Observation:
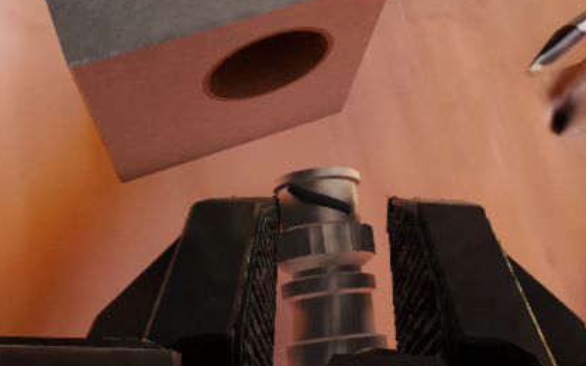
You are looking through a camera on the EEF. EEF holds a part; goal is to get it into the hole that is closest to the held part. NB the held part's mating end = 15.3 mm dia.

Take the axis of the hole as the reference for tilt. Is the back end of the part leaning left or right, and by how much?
Left, 15°

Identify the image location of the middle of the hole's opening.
[269, 66]

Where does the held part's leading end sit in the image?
[315, 179]

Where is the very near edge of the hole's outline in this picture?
[258, 40]

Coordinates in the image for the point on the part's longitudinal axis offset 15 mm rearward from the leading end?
[327, 279]

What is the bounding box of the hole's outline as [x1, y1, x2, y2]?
[208, 30, 328, 98]

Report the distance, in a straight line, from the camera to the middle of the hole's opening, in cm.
11.4 cm

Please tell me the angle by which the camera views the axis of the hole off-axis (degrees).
67

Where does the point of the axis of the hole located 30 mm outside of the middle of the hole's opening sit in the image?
[341, 242]

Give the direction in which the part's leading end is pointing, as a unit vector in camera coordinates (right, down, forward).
[-0.11, -0.96, 0.26]

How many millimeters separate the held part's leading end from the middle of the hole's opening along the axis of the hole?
19.9 mm

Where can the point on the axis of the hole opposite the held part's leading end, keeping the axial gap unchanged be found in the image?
[315, 180]

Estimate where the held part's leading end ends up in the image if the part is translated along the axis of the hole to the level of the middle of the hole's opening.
[268, 64]
